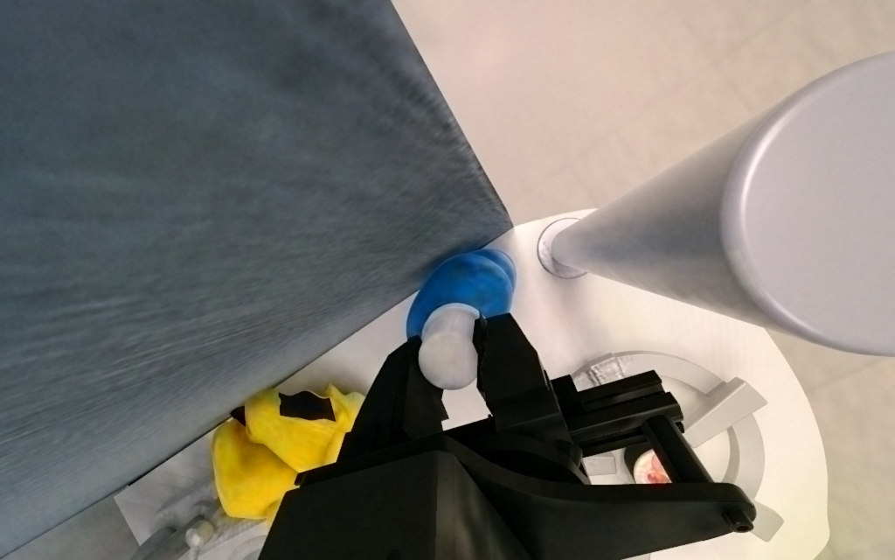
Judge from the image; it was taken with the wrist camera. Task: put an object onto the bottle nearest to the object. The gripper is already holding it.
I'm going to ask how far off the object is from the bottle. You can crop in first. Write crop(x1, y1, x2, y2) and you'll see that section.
crop(400, 250, 540, 390)
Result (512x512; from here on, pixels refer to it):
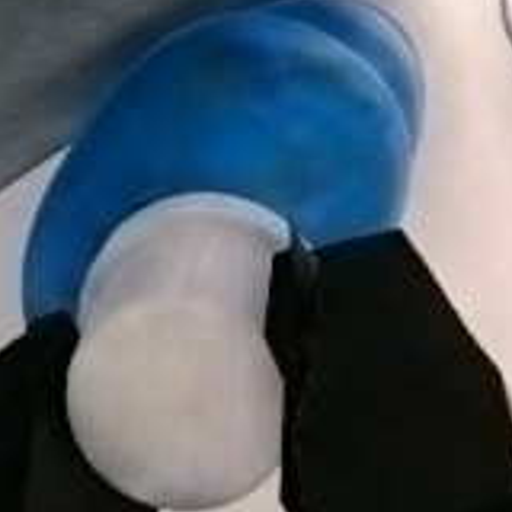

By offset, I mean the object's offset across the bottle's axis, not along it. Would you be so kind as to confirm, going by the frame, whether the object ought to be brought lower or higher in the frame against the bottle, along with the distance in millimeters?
Higher, 3.3 mm

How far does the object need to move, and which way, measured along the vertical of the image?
3.3 mm toward the top

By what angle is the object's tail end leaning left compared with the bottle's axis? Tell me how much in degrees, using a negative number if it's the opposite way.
-5

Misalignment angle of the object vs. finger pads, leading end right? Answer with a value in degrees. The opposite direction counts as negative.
-1

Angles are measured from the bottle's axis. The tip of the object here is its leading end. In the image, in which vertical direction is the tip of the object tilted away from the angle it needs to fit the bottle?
Up

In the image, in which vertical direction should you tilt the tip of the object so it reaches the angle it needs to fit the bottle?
Down

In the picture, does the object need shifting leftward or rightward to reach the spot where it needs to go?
It needs shifting leftward.

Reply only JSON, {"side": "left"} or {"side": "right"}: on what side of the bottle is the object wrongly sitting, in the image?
{"side": "right"}
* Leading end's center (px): (208, 309)
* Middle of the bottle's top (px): (157, 269)
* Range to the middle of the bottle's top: 13.0 cm
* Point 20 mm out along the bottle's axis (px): (106, 313)
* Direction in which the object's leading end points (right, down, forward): [0.14, -0.19, 0.97]
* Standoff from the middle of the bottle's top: 3.4 mm
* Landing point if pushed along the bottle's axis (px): (214, 302)
